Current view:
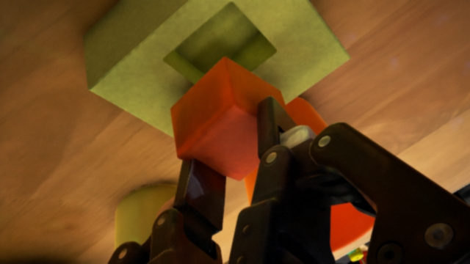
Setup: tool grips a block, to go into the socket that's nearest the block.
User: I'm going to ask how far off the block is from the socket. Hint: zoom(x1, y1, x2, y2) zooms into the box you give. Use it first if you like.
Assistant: zoom(140, 0, 350, 210)
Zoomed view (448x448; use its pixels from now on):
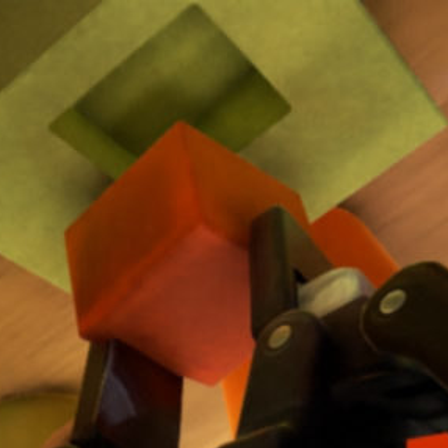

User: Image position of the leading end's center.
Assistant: (183, 211)

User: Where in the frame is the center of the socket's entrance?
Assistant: (175, 117)

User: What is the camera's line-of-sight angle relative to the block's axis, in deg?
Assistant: 47

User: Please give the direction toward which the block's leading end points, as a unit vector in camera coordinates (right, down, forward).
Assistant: [-0.18, -0.77, 0.62]

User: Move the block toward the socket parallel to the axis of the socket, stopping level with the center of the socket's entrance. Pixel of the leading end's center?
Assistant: (171, 181)

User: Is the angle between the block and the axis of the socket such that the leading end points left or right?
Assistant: Right

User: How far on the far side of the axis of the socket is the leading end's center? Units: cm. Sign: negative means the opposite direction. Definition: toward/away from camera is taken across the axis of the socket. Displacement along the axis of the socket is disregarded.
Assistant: 1.65

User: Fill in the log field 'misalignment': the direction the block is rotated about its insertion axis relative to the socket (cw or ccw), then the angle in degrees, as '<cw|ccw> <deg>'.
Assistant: ccw 10

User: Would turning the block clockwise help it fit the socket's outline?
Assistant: Yes.

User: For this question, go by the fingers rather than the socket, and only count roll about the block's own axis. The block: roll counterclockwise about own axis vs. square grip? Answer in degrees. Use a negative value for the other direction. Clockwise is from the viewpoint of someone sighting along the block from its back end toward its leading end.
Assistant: 10

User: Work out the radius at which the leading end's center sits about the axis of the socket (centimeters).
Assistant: 1.75
